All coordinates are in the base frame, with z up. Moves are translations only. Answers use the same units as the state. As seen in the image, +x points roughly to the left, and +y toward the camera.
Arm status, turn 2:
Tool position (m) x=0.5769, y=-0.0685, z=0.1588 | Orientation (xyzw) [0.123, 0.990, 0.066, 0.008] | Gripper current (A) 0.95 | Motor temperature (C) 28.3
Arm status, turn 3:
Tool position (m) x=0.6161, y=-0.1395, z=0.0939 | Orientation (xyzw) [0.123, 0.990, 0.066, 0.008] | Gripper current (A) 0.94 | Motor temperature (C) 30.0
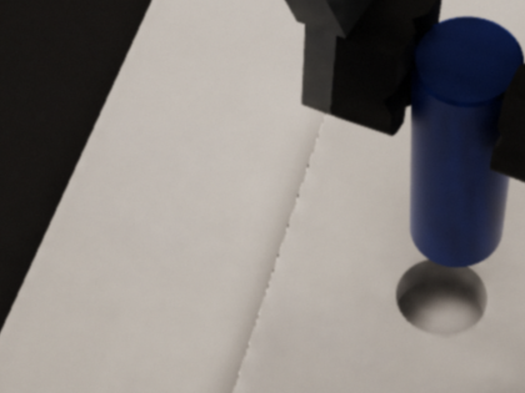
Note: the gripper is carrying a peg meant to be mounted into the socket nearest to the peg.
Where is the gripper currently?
x=0.6161, y=-0.1395, z=0.0939
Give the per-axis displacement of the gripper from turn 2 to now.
x=0.0392, y=-0.0710, z=-0.0649
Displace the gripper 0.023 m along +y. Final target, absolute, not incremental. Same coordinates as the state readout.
x=0.6161, y=-0.1165, z=0.0939
